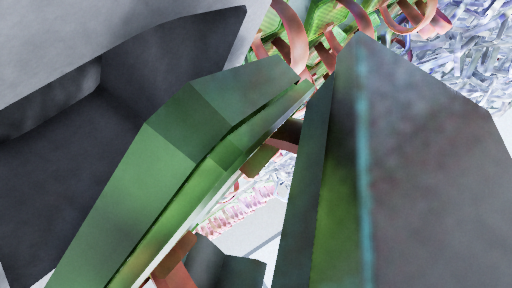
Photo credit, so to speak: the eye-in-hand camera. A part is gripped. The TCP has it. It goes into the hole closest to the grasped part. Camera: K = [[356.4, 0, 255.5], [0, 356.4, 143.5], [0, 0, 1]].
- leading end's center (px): x=168, y=166
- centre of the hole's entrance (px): x=130, y=154
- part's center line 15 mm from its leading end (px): x=235, y=226
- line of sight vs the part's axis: 80°
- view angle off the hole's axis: 70°
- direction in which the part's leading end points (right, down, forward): [-0.75, -0.66, 0.04]
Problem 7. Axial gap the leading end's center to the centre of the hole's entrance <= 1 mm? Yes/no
no
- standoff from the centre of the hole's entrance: 6 mm
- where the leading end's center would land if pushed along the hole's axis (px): x=144, y=146
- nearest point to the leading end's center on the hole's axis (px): x=155, y=176
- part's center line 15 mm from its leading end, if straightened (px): x=236, y=225
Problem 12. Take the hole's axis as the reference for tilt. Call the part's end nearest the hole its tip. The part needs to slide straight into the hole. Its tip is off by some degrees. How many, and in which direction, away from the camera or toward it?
4 degrees, toward the camera.
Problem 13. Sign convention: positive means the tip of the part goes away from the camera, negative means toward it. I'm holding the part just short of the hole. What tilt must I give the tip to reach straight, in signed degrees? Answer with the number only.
4
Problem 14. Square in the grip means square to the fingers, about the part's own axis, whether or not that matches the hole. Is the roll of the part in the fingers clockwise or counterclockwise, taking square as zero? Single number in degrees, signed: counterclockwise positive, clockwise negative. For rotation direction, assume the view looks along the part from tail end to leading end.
-19
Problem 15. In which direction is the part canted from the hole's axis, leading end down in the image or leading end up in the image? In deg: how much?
1° up
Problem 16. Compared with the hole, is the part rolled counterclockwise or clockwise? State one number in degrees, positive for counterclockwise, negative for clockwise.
-20
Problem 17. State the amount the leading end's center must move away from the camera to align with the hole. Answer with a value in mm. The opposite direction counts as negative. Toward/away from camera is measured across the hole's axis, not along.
-2
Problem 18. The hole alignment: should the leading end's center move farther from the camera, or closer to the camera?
closer
